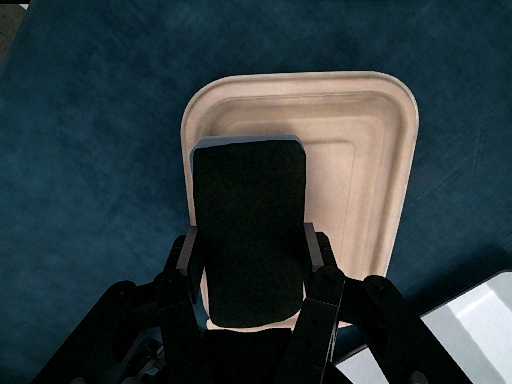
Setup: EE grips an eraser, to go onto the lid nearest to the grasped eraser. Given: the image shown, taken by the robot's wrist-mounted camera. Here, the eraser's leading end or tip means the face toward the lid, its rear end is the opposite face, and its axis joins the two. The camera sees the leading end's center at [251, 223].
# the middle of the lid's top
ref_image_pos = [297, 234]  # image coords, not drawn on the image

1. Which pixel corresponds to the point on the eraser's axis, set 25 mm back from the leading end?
[251, 251]
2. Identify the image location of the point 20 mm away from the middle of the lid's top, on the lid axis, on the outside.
[303, 255]
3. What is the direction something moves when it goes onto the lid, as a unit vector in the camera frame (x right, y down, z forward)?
[-0.04, -0.48, 0.87]
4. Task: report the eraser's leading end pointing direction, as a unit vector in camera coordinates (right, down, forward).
[0.01, -0.48, 0.88]
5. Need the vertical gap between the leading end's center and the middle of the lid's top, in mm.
2 mm
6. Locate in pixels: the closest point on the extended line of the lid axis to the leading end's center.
[298, 235]
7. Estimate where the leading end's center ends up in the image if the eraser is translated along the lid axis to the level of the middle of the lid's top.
[251, 222]
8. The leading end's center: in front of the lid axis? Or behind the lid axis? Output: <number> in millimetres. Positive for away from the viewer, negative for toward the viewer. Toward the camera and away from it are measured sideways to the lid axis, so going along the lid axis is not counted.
-14
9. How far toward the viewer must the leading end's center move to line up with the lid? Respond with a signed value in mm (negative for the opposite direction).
-14
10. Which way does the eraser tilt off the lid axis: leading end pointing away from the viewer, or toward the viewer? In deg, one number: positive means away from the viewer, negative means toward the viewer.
+0.5
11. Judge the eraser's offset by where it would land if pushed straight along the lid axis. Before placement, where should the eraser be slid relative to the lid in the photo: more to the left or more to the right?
It should be slid more to the right.
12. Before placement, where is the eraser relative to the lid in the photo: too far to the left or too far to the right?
It's too far to the left.
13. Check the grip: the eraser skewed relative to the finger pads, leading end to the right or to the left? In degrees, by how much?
right, 0.5 degrees
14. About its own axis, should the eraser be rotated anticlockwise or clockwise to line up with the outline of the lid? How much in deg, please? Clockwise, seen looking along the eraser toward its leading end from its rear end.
clockwise, 1.1 degrees
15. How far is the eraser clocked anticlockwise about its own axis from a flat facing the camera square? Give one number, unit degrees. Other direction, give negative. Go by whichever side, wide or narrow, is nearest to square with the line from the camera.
+3.8
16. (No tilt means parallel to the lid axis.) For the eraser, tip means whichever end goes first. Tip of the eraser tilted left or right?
Right
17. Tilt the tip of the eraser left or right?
Left
